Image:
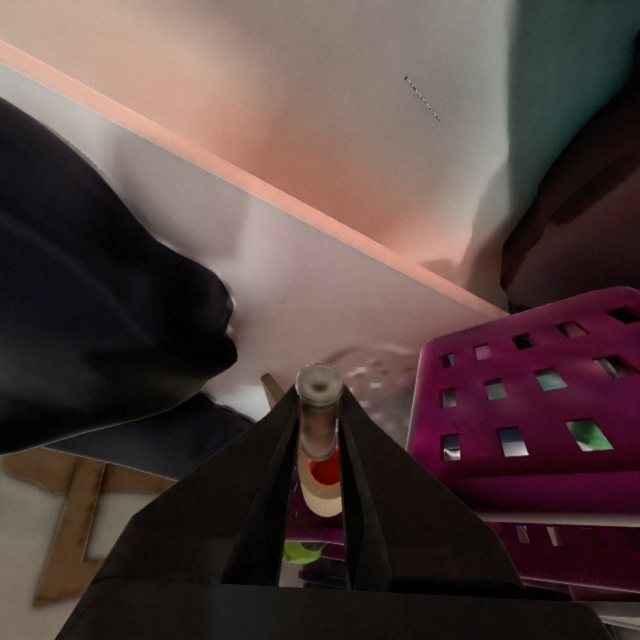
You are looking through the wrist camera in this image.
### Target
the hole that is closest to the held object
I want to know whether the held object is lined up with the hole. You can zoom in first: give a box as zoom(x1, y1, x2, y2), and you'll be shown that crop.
zoom(240, 320, 410, 490)
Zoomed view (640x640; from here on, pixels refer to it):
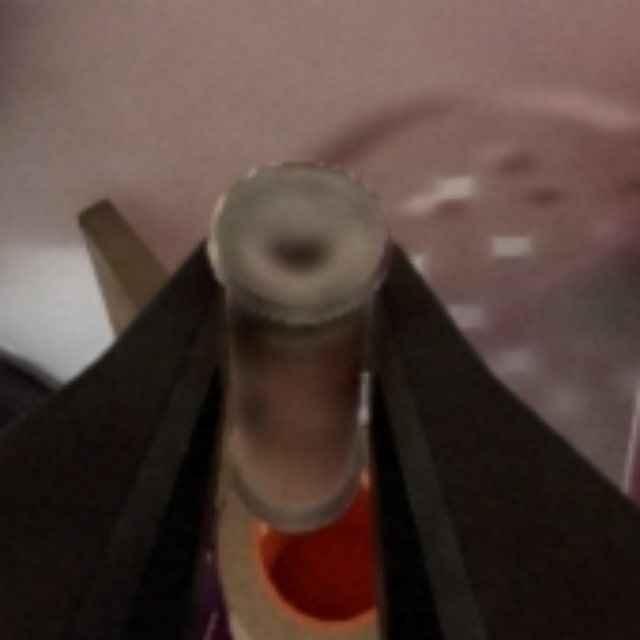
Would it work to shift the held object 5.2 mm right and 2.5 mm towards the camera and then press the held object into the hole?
Not yet. Swing the held object's rear end 3° towards the camera, pivoting on its leading end. Then make that move, and slide it straight in.
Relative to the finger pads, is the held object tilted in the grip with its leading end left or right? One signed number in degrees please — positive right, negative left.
0
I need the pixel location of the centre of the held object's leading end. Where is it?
(296, 461)
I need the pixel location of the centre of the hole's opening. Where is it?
(331, 537)
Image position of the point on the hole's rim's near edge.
(331, 622)
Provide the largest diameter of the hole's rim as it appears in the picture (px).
160 px
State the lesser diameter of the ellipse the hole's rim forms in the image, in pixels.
143 px
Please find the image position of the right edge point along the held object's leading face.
(363, 463)
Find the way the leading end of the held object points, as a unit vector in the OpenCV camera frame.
[-0.01, 0.76, 0.65]
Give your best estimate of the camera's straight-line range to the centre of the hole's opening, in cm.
16.2 cm
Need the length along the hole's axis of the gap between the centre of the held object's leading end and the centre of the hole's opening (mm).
23.4 mm
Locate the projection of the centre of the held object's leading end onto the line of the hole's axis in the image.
(334, 482)
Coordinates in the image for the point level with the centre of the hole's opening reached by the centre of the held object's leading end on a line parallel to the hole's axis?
(297, 518)
